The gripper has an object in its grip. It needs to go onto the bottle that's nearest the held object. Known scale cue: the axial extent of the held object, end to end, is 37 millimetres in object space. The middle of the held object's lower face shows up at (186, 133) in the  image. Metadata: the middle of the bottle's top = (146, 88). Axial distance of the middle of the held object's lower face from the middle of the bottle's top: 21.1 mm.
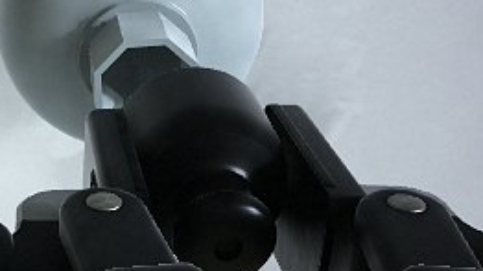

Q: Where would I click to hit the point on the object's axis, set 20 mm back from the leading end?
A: (207, 190)
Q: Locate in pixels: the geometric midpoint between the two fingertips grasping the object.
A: (187, 154)
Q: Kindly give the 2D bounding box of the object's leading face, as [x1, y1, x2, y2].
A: [111, 64, 263, 196]
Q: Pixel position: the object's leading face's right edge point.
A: (261, 110)
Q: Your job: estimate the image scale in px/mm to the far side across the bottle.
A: 4.5
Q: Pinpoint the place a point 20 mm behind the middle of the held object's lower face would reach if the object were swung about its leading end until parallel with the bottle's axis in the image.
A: (205, 188)
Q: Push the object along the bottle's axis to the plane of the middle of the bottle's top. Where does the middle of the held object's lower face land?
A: (171, 86)
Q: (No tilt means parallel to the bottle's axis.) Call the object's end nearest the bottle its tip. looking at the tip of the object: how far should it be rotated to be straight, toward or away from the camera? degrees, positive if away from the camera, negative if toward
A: +2°
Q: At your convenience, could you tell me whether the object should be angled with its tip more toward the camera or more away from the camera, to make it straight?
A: Away
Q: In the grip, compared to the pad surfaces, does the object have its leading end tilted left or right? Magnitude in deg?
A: 0 degrees
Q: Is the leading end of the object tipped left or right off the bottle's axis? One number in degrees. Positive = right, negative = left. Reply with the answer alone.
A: 0
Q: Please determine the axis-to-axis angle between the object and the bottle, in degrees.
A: 2
